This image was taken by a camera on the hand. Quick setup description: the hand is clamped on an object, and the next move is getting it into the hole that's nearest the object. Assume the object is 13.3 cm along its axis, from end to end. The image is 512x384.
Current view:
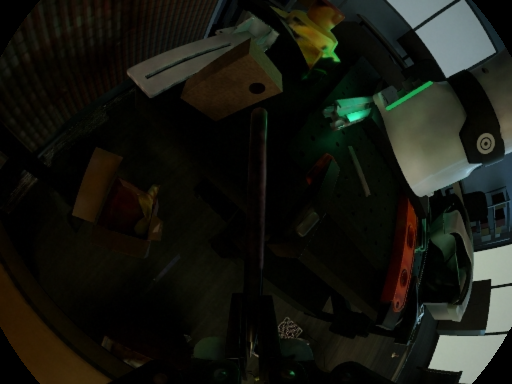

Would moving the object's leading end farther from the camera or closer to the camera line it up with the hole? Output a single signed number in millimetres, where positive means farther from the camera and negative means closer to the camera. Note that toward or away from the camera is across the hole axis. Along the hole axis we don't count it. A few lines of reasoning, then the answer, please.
Leading end at (259, 110), hole at (257, 88)
Gap along the axis ≈ 22.0 mm
Pushed straight in, it lands at (260, 85)
Its miss has a component of 3.6 px closer to the camera
Scale that way ≈ 1.13 px/mm
Offset = 3.6 / 1.13 = 3.2 mm
Answer: 3.2

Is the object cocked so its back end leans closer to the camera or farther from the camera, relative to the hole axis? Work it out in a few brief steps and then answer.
If it were straight, the object would be seen about 49° from end-on
It's seen about 55° from end-on
Its back end leans 55 - 49 = 6° farther from the camera, so its leading end points closer to the camera
Answer: Farther

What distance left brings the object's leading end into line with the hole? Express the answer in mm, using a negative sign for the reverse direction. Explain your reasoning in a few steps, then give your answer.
Leading end at (259, 110), hole at (257, 88)
Gap along the axis ≈ 22.0 mm
Pushed straight in, it lands at (260, 85)
Its miss has a component of 3.6 px right
Scale that way ≈ 1.6 px/mm
Offset = 3.6 / 1.6 = 2.2 mm
Answer: 2.2
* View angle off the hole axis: 43 degrees
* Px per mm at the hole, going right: 1.6
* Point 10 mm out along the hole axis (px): (256, 99)
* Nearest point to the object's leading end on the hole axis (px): (255, 114)
